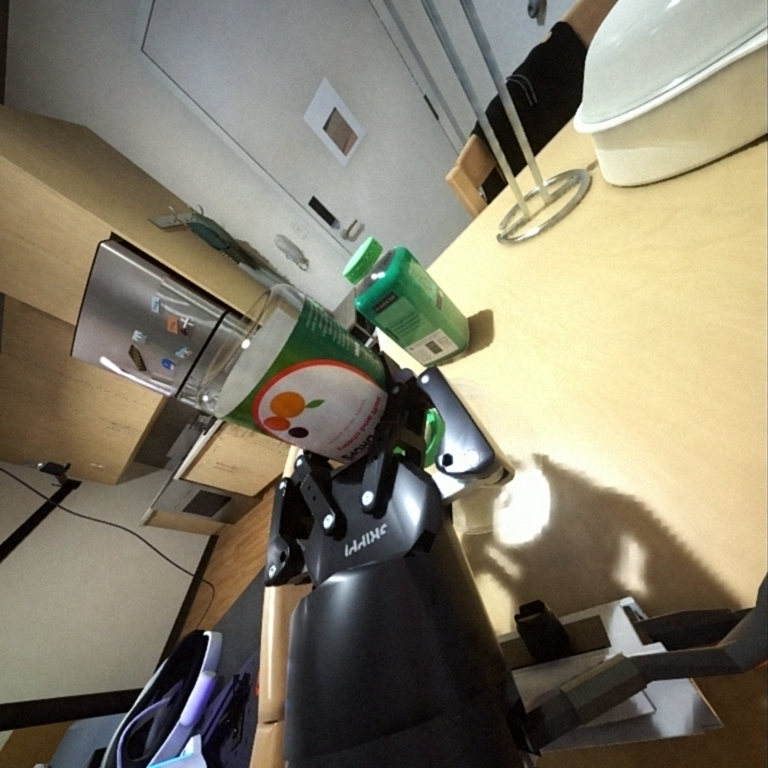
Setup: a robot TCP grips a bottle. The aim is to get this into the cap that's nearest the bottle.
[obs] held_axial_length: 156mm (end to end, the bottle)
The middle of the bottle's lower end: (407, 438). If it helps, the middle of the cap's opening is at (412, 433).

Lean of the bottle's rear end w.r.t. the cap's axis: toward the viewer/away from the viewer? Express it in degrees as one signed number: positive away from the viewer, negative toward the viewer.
-8
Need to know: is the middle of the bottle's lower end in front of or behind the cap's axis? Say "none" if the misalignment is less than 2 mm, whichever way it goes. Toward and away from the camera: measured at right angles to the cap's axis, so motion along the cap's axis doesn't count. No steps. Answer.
In front
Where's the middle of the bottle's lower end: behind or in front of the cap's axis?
In front
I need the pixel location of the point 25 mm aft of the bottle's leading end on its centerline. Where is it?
(390, 428)
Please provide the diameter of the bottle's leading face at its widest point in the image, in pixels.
55
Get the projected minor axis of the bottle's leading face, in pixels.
42
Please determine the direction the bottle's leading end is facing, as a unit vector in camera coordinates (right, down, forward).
[0.64, 0.48, 0.61]
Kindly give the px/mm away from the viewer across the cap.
0.7
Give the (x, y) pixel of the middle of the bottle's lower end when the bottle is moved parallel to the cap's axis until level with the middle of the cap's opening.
(411, 440)
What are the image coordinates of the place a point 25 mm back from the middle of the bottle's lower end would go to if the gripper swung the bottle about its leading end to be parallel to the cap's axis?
(388, 427)
